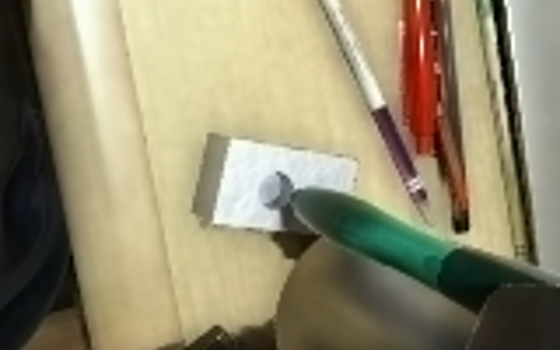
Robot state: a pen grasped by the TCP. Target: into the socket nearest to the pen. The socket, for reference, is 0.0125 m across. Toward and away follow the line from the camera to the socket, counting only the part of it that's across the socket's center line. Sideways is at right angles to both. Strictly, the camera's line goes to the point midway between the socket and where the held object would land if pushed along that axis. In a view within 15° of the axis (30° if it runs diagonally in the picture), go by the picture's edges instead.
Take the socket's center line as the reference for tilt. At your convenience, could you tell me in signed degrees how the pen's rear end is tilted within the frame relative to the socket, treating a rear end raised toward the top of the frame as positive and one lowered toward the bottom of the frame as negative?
-2°
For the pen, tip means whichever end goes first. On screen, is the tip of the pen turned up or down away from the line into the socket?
up
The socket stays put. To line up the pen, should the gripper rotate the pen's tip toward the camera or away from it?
Rotate the tip 2° away from the camera.
